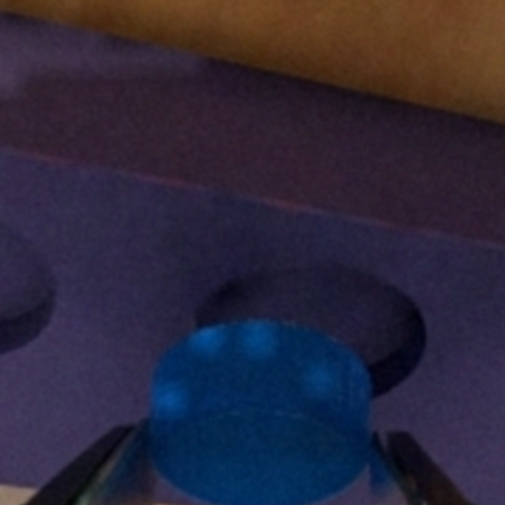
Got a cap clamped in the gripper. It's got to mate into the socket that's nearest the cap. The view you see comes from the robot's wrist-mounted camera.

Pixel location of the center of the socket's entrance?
(308, 344)
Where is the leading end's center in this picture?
(262, 389)
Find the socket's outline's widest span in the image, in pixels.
237 px
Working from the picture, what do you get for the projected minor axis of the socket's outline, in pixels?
148 px
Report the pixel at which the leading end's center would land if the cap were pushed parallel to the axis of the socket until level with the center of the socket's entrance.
(264, 313)
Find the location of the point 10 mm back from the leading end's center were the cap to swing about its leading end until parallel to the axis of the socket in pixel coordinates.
(260, 449)
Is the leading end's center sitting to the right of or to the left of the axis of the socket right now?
Left
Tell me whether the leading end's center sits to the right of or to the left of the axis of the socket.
Left
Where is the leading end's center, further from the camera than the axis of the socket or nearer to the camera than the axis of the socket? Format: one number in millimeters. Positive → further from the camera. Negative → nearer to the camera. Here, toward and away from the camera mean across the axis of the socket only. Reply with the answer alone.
-7.1
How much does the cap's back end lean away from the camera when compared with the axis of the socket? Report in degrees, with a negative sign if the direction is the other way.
0
